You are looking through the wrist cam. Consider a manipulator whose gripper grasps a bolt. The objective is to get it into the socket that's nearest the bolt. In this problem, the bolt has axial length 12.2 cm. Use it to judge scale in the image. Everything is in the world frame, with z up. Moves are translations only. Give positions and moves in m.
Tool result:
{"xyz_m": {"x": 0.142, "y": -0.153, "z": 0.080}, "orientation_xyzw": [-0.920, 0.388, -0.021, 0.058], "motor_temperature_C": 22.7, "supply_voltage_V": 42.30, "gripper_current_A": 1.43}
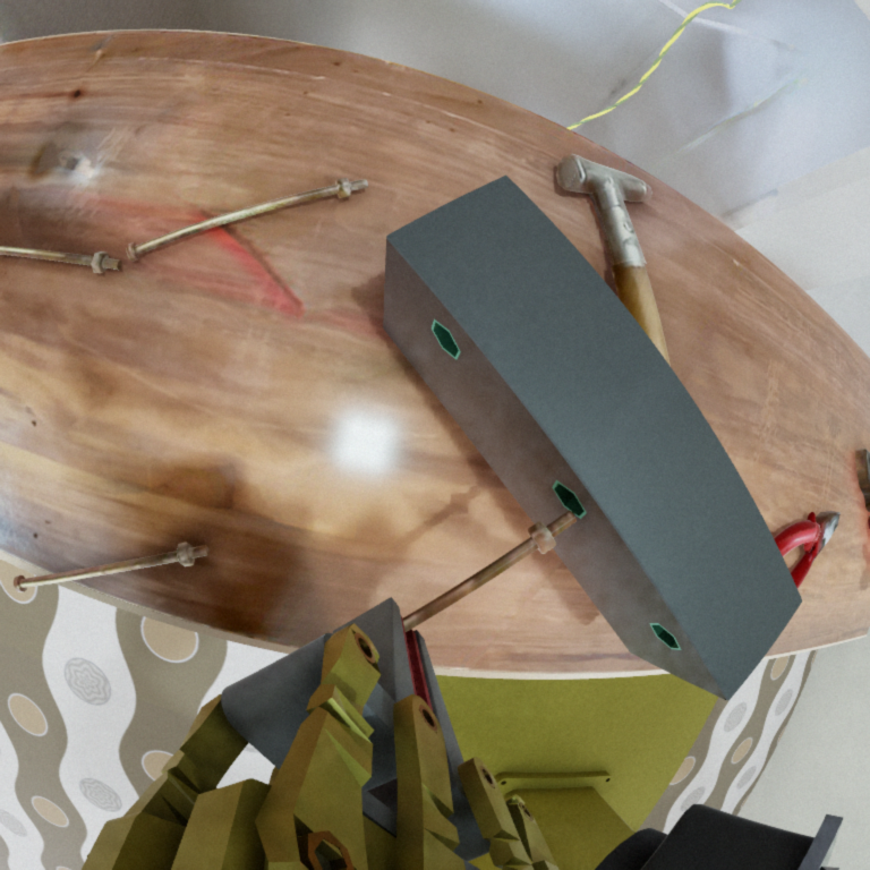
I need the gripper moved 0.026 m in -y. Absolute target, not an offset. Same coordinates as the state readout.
{"x": 0.142, "y": -0.179, "z": 0.080}
